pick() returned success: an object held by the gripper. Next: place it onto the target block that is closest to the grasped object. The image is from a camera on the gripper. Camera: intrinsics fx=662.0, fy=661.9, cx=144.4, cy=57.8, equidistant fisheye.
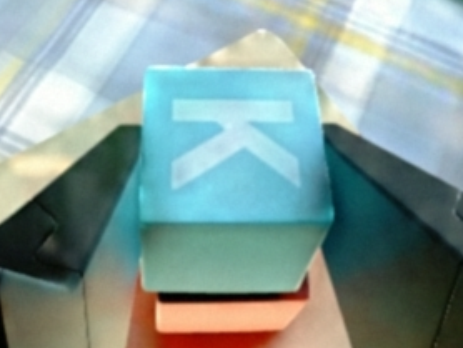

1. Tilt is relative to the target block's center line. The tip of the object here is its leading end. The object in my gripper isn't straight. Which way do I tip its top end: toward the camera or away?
Toward the camera.
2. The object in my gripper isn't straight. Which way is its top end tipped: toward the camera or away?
Away from the camera.
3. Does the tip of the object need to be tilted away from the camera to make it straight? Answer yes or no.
yes
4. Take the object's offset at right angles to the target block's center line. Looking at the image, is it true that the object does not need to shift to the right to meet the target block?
No
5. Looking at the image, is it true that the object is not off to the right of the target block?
Yes
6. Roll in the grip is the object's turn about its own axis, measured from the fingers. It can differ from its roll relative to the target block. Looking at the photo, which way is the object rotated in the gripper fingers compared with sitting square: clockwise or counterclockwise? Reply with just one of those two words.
clockwise
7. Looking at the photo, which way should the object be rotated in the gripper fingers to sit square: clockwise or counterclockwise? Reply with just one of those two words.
counterclockwise
